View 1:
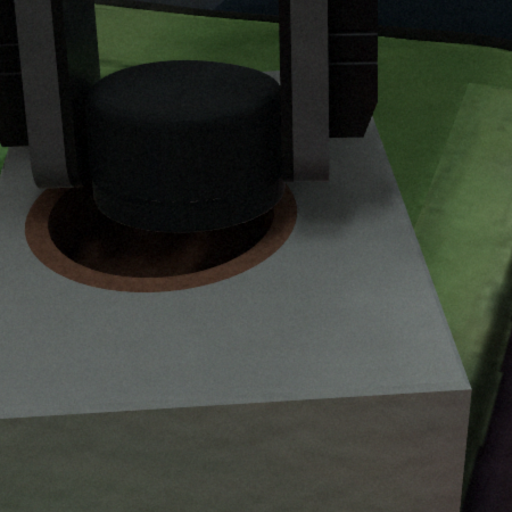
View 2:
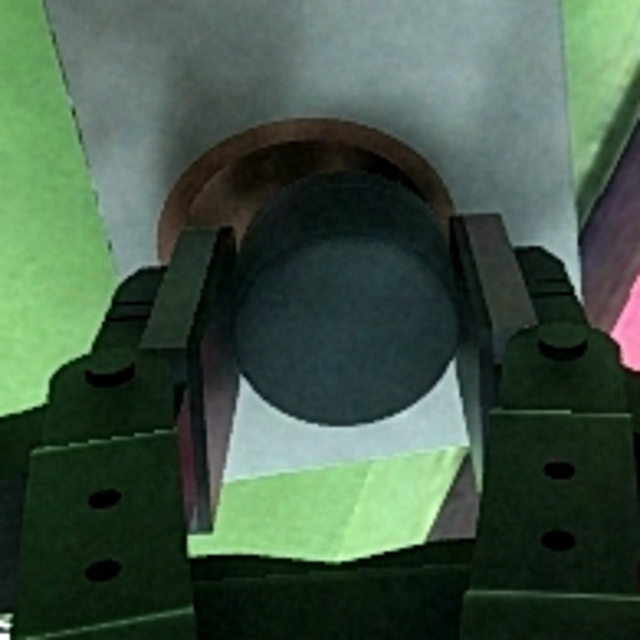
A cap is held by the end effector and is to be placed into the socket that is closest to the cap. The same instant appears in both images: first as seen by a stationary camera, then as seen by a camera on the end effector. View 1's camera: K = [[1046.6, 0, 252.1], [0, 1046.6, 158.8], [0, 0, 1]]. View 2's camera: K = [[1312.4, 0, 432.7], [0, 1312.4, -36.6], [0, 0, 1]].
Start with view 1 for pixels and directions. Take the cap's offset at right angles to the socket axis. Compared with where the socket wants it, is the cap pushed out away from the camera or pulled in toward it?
Pulled in
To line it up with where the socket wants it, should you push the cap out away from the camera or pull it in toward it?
Push out
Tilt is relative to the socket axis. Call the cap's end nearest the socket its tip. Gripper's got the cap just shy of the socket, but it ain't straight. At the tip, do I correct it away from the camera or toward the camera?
Away
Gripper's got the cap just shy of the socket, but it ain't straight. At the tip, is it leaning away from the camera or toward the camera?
Toward
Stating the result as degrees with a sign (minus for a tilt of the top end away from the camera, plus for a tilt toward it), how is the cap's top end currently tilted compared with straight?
-7°
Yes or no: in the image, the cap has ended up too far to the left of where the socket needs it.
No
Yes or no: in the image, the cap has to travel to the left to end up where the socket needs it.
Yes
